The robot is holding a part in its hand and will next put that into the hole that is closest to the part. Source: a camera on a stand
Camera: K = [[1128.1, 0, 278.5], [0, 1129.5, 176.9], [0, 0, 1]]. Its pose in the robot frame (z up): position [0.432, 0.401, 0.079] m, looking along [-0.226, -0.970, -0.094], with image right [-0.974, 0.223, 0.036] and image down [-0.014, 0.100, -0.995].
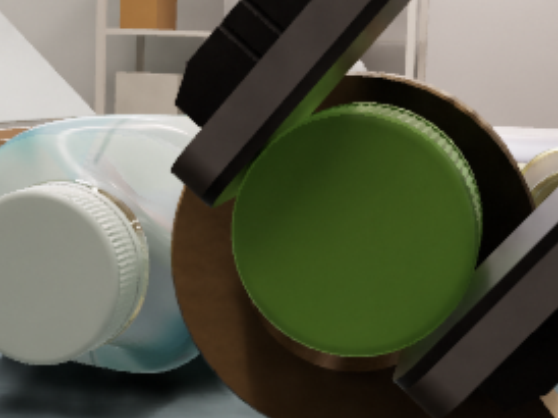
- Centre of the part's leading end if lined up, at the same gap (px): (346, 267)
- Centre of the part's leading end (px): (364, 218)
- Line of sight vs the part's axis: 10°
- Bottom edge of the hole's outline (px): (350, 371)
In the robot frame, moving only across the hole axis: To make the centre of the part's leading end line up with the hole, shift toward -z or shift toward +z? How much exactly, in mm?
-z, 6.6 mm
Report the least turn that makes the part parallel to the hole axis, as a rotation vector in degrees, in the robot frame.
[1, 0, 0]
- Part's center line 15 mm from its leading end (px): (352, 235)
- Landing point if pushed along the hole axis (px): (368, 213)
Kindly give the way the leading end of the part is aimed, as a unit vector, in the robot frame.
[-0.39, -0.92, 0.02]
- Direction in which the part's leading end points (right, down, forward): [0.17, -0.10, 0.98]
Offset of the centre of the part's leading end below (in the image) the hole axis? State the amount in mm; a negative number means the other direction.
-6.6
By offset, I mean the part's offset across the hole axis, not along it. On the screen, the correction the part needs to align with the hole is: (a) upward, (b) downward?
(b) downward
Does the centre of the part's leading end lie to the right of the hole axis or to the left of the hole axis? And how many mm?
Right, 2.3 mm
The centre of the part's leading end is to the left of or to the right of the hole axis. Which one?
Right
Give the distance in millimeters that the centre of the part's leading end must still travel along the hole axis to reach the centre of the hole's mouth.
Can't tell exactly from nearly end-on: probably 0 to 9 mm. A look from the side would settle it.
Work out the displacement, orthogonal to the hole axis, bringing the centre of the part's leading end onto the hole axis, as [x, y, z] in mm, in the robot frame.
[1.9, -0.8, -6.6]
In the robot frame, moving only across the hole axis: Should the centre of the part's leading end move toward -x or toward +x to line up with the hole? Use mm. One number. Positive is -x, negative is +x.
-1.9
